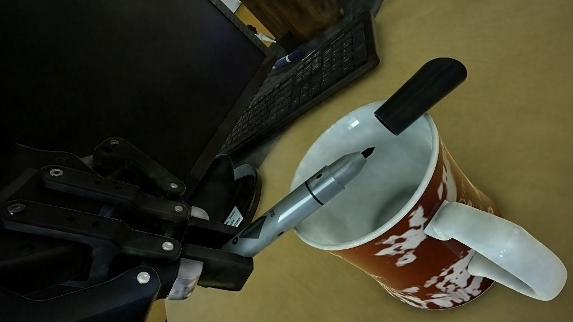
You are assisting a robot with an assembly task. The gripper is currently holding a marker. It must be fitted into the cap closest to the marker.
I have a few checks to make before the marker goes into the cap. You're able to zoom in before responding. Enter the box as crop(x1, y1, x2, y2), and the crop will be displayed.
crop(340, 70, 470, 200)
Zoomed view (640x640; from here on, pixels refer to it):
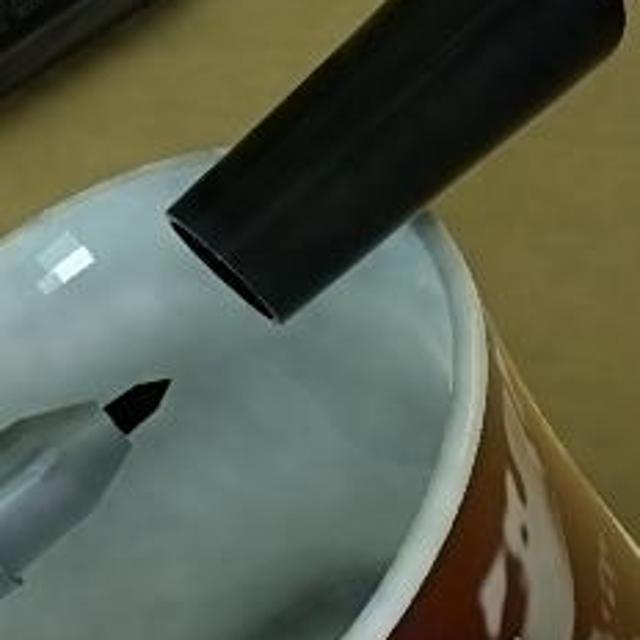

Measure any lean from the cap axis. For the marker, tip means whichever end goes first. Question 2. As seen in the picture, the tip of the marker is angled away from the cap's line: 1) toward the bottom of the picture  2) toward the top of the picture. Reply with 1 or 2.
1

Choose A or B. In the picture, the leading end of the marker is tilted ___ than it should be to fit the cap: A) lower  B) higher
A

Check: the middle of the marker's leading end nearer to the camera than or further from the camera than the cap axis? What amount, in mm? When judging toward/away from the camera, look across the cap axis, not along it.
Hard to tell from this view: probably between 6.0 mm nearer and 7.0 mm further. I'd look again from closer, or from another side.

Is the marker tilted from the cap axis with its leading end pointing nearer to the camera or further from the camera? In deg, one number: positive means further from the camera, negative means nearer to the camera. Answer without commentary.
1

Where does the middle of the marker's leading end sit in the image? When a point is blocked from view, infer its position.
(172, 377)

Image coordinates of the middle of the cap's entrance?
(222, 269)

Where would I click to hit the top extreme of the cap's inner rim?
(170, 219)

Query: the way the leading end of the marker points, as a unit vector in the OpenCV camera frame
[0.75, -0.62, -0.23]

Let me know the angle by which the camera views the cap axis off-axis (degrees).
85

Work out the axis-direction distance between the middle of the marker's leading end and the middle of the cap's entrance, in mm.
10.6

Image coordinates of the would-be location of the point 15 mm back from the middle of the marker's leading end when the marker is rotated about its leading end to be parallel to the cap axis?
(58, 482)

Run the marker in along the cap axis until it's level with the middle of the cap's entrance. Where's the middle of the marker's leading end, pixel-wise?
(257, 300)

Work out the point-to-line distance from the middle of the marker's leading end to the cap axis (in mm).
5.1

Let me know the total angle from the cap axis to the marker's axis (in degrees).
6
